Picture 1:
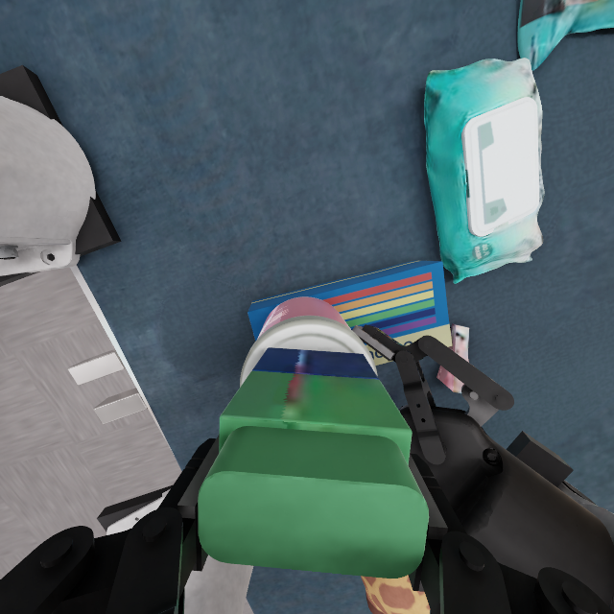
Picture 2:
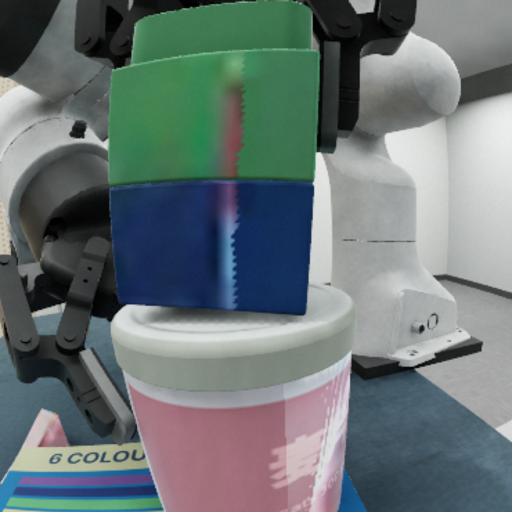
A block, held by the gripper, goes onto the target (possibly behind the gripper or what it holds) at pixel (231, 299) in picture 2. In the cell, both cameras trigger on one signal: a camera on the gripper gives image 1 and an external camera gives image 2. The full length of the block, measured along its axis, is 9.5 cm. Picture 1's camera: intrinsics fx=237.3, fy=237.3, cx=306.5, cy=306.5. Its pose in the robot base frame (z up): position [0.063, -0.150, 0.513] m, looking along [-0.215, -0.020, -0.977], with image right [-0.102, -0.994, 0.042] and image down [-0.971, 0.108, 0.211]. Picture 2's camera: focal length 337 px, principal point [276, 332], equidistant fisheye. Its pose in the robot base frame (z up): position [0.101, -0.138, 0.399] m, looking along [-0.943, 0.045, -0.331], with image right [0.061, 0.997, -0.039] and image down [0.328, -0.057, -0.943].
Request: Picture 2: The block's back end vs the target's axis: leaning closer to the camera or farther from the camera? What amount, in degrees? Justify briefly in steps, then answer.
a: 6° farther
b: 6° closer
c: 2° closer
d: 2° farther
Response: If it were straight, the block would be seen about 80° from end-on
It's seen about 74° from end-on
Its back end leans 80 - 74 = 6° closer to the camera, so its leading end points farther from the camera
So: b

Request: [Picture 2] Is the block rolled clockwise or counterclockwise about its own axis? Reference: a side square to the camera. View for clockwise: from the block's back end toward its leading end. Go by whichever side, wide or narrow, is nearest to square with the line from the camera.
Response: clockwise

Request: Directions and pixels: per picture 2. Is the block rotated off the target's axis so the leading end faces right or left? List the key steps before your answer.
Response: Leading end at [227, 282]
50 mm back along its center line: [228, 149]
If it were straight, that would be at [220, 151]
The difference has a component of 8.3 px right
At about 2.77 px/mm, that's 8.3 / 2.77 = 3.0 mm
Its back end leans asin(3.0 / 50) = 3° that way, so its leading end points left
So: left

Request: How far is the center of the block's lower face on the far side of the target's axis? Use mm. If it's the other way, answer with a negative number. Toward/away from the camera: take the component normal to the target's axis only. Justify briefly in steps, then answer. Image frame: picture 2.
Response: Picture 2: leading end at [227, 282], target at [231, 299]
Picture 1: leading end at [312, 395], target at [309, 389]
Let g be the gap along the axis, d the offset away from picture 2's camera, and s the offset to the right in picture 2
s ≈ -1.1 mm
In picture 2 it looks 6.8 mm out along the axis: 0.97 g + 0.23 d = 6.8
In picture 1 it looks 4.2 mm out along the axis: 0.52 g + 0.85 d + 0.08 s = 4.2
Solving: g = 6.8 mm, d = 0.9 mm
So: 0.9
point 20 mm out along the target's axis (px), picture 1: [311, 407]
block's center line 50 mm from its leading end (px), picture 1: [310, 451]
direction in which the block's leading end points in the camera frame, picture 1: [0.04, -0.12, 0.99]
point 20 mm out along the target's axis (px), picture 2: [228, 247]
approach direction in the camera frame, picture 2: [0.04, 0.94, 0.33]
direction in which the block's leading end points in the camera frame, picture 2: [-0.04, 0.91, 0.42]
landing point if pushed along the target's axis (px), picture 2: [228, 299]
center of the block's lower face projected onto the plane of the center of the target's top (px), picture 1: [311, 389]

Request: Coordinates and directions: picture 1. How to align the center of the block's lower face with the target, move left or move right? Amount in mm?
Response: left, 1.2 mm
